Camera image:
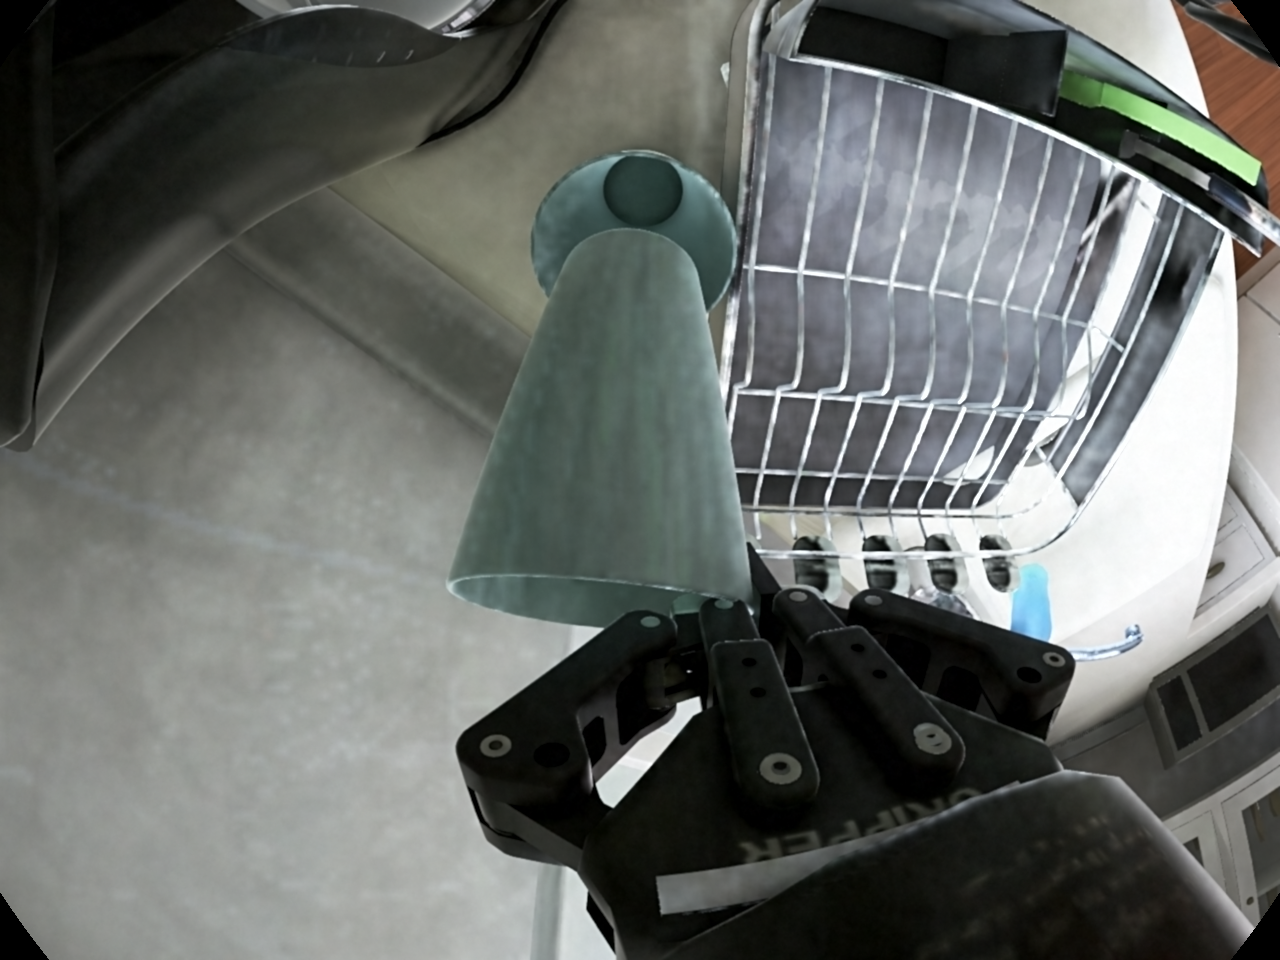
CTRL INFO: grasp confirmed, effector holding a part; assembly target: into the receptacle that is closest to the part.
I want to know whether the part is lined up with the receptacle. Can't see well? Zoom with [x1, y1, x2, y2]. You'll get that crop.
[280, 0, 1040, 760]
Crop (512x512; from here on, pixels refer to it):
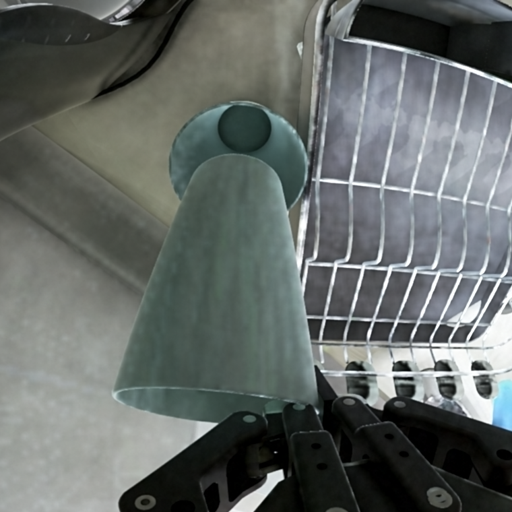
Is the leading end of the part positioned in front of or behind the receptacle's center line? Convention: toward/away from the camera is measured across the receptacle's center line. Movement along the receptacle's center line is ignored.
behind
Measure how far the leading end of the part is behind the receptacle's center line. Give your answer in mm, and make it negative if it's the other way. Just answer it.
4.3
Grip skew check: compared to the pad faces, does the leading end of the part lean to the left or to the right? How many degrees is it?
7.2 degrees right
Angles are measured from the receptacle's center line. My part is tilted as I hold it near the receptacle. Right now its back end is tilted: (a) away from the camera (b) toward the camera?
a
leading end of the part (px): [236, 185]
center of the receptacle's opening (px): [237, 170]
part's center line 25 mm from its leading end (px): [232, 216]
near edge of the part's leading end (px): [241, 152]
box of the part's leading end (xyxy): [193, 152, 279, 212]
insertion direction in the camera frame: [0.04, -0.69, 0.72]
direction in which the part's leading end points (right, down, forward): [0.07, -0.92, 0.39]
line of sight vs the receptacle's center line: 19.4 degrees
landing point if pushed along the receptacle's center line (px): [237, 176]
